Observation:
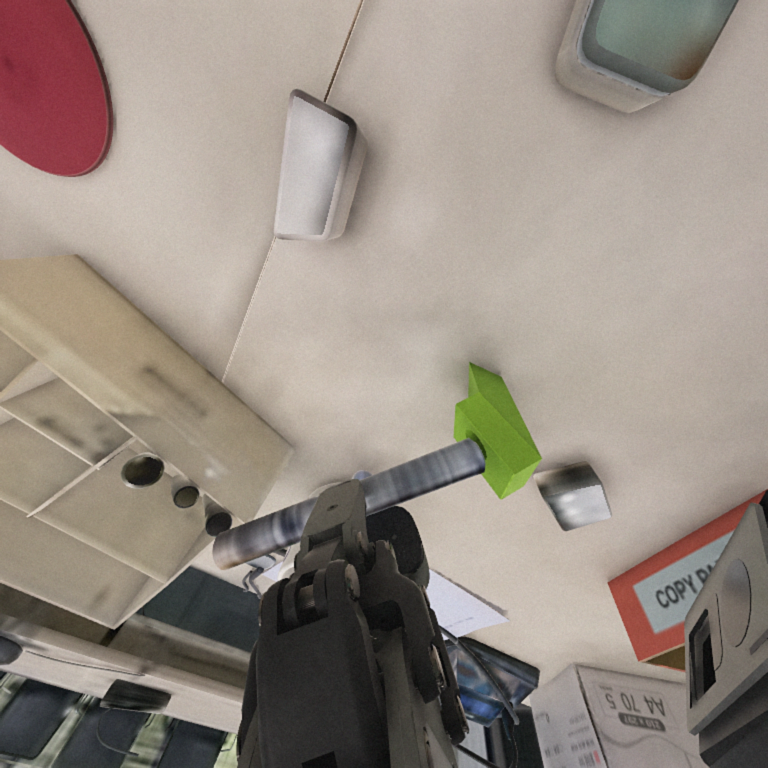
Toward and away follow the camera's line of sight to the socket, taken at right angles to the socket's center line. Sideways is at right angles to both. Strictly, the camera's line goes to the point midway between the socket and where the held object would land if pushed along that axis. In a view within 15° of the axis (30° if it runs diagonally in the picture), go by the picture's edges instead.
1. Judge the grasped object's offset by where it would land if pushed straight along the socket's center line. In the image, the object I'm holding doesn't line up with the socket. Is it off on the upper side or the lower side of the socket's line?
lower
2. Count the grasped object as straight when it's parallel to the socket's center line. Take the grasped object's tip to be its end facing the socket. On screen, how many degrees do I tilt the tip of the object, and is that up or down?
8°, up
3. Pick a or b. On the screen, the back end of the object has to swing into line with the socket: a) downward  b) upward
a
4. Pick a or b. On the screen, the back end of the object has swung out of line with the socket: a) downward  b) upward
b
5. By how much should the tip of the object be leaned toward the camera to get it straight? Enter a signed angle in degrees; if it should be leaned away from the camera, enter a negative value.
-4°
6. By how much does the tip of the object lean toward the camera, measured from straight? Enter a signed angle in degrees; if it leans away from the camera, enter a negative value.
4°
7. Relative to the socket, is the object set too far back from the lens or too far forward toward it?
Too far forward toward the lens, 12.6 mm.
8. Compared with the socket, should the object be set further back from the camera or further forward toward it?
Further back
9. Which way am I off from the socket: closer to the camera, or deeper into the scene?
Closer to the camera.
